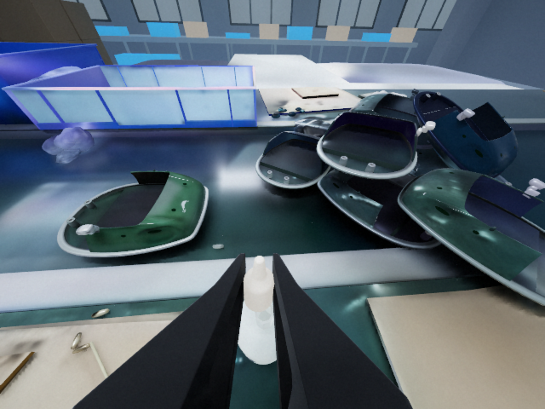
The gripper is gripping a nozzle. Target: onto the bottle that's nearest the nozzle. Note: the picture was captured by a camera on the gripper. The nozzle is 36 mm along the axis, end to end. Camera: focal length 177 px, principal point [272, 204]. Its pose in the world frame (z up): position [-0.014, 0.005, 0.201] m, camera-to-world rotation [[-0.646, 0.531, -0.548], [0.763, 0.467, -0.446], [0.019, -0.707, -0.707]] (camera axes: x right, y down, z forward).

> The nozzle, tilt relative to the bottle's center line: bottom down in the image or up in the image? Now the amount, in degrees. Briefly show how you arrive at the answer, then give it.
Bottom at [258, 296]
30 mm back along its center line: [257, 265]
If it were straight, that would be at [256, 274]
The difference has a component of 9.0 px up in the image
At about 2.04 px/mm, that's 9.0 / 2.04 = 4.4 mm
Its back end leans asin(4.4 / 30) = 8° that way, so its bottom points down in the image
So: 8° down
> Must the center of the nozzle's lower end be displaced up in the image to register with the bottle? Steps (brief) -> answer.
Bottom at [258, 296], bottle at [264, 312]
Gap along the axis ≈ 20.9 mm
Pushed straight on, it lands at [259, 306]
Its miss has a component of 5.5 px up in the image
Scale that way ≈ 1.7 px/mm
Offset = 5.5 / 1.7 = 3.2 mm
So: no
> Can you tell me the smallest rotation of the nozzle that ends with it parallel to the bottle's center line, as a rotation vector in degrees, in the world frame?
[-5, 7, 0]
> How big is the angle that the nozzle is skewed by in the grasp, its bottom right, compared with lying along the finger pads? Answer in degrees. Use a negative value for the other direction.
1
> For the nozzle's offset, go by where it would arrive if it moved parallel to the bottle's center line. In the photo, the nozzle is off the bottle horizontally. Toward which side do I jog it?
The right side
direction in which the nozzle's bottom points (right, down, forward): [-0.03, 0.80, 0.60]
